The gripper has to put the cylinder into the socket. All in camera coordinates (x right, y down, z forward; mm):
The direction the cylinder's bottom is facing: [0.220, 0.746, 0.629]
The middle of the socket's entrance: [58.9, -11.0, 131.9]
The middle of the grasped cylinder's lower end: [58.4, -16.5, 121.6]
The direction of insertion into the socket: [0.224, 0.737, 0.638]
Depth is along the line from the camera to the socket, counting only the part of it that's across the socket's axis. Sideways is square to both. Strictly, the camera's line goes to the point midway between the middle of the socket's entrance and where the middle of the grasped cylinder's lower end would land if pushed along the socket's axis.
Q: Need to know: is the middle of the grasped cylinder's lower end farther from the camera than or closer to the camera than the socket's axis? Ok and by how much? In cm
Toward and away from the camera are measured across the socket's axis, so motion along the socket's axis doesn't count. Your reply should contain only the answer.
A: Closer, 0.32 cm
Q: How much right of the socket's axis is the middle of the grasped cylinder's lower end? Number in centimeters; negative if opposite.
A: +0.33
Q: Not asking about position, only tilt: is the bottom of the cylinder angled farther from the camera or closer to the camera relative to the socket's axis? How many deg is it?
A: Closer, 1°
